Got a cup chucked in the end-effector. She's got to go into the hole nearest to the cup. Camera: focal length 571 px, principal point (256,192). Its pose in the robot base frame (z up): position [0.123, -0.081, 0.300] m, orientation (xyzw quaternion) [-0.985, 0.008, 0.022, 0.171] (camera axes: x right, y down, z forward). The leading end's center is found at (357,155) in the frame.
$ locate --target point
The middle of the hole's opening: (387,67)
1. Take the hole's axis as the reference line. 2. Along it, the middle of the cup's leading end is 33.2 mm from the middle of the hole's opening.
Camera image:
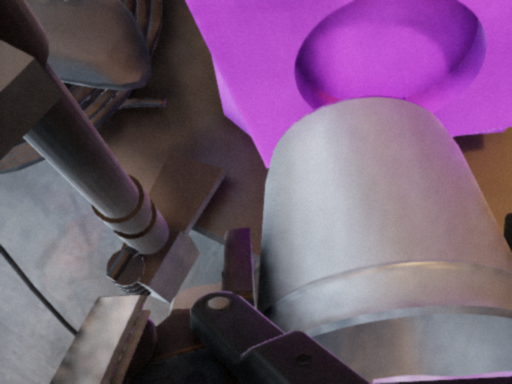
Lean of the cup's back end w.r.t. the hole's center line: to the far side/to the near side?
near side
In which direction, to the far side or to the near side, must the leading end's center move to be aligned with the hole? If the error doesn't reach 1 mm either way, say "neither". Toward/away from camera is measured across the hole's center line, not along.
near side
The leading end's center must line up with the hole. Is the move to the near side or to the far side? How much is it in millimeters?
near side, 3.2 mm
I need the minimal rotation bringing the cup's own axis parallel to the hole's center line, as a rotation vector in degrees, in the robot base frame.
[3, -1, -3]
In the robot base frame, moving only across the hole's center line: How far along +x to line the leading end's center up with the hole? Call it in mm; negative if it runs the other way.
13.3
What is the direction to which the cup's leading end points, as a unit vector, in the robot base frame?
[-0.05, 0.96, -0.28]
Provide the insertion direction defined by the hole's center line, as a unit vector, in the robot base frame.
[0.00, 0.97, -0.23]
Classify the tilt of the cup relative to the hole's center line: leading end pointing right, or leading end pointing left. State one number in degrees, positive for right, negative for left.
-3
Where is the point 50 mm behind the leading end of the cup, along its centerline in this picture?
(384,293)
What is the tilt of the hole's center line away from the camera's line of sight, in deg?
46°
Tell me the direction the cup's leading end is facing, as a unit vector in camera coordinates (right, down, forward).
[-0.05, -0.81, 0.58]
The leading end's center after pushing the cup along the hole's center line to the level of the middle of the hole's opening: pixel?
(348,81)
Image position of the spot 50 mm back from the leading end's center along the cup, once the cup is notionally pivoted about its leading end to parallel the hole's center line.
(373,297)
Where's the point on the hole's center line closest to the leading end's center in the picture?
(400,142)
